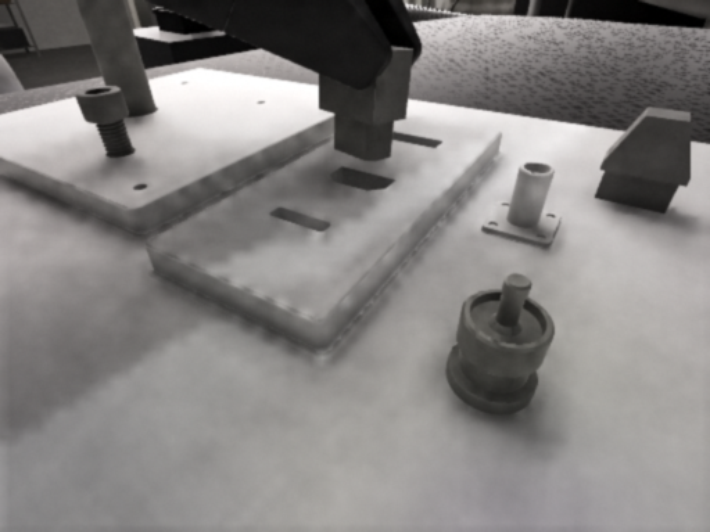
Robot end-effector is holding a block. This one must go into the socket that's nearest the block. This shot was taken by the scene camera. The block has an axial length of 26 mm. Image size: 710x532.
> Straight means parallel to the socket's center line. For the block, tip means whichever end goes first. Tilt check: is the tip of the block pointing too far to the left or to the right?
left
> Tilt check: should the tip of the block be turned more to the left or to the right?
right
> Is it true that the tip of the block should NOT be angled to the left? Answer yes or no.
yes
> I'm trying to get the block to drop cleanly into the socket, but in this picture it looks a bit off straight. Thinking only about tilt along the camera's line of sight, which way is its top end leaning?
Away from the camera
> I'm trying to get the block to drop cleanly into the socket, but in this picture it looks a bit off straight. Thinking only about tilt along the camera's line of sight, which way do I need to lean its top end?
Toward the camera
